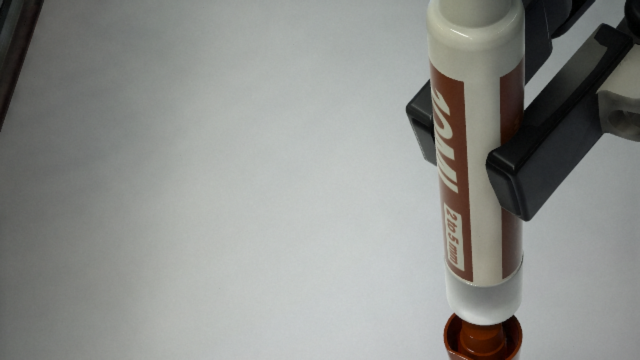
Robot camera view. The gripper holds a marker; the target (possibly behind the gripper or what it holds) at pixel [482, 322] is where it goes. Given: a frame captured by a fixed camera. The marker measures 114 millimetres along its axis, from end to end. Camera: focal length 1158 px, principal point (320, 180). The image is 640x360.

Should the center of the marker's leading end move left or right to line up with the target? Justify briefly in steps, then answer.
Lower end at (484, 293), target at (482, 322)
Gap along the axis ≈ 3.0 mm
Pushed straight on, it lands at (485, 300)
Its miss has a component of 4.4 px right
Scale that way ≈ 4.28 px/mm
Offset = 4.4 / 4.28 = 1.0 mm
Answer: left
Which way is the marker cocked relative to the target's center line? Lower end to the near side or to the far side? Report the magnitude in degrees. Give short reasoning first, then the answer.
If it were straight, the marker would be seen about 34° from end-on
It's seen about 33° from end-on
Its top leans 34 - 33 = 1° to the near side, so its lower end points to the far side
Answer: far side, 1 deg
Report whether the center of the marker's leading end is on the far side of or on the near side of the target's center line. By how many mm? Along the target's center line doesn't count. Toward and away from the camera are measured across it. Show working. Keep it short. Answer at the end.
Lower end at (484, 293), target at (482, 322)
Gap along the axis ≈ 3.0 mm
Pushed straight on, it lands at (485, 300)
Its miss has a component of 22.1 px to the far side
Scale that way ≈ 3.59 px/mm
Offset = 22.1 / 3.59 = 6.2 mm
Answer: far side, 6.2 mm
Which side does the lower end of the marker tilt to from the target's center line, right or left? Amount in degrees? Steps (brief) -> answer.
Lower end at (484, 293)
50 mm back along its center line: (479, 158)
If it were straight, that would be at (476, 155)
The difference has a component of 3.0 px right
At about 4.99 px/mm, that's 3.0 / 4.99 = 0.6 mm
Its top leans asin(0.6 / 50) = 1° that way, so its lower end points left
Answer: left, 1 deg
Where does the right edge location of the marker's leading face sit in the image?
(523, 291)
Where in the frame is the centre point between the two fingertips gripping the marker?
(465, 167)
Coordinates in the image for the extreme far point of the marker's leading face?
(482, 262)
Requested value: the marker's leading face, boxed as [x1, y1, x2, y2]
[446, 262, 523, 326]
